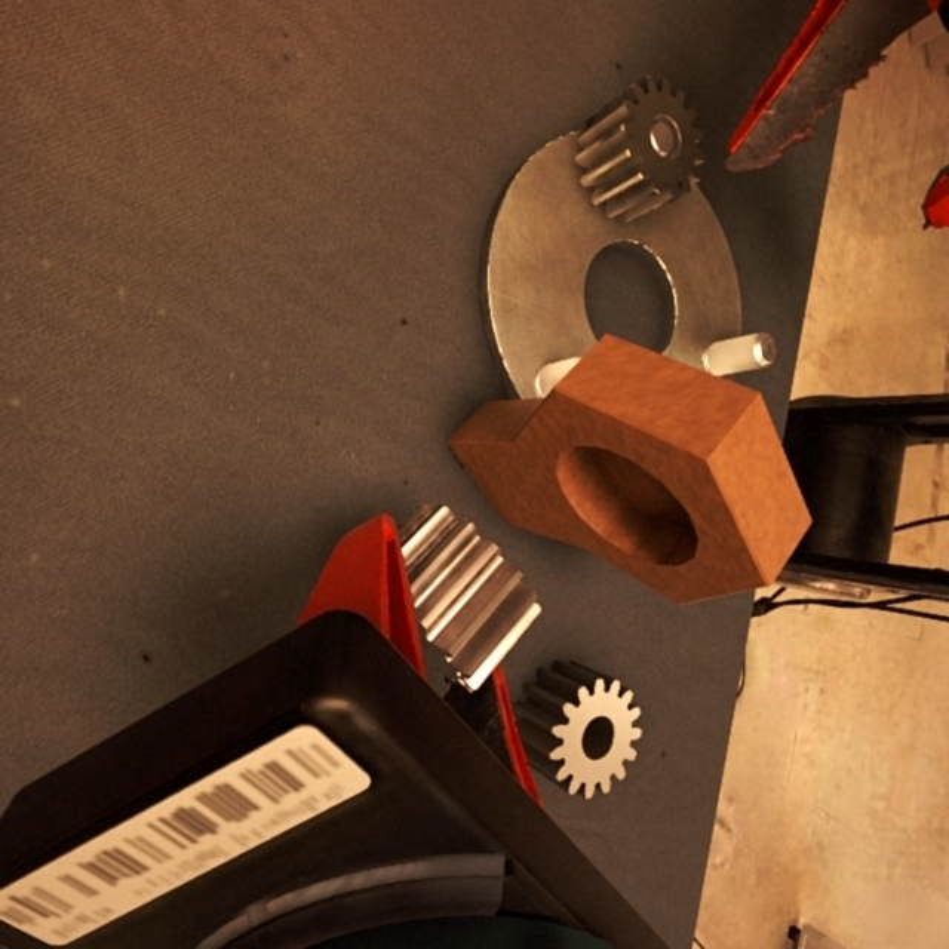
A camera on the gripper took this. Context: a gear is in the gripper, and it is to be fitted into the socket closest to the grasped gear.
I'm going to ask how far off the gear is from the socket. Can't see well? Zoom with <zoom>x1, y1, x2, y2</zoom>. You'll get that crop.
<zoom>270, 180, 750, 660</zoom>
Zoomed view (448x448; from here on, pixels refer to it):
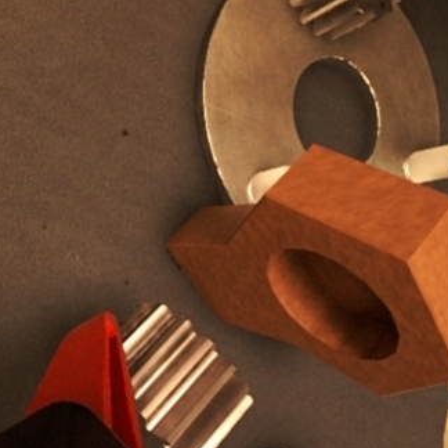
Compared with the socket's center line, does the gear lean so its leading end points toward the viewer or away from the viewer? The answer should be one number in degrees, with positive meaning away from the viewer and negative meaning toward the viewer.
0
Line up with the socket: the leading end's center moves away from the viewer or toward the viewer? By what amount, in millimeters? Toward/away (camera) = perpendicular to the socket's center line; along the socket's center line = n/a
9 mm toward
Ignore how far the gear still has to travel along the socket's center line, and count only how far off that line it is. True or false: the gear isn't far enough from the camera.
False
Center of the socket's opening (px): (328, 306)
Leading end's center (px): (193, 354)
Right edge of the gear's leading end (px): (250, 405)
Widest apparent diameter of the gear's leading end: 151 px
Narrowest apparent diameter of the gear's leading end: 43 px
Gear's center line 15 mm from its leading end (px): (157, 393)
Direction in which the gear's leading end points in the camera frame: [0.65, -0.66, 0.37]
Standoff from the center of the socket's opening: 35 mm
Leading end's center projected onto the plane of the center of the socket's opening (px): (266, 273)
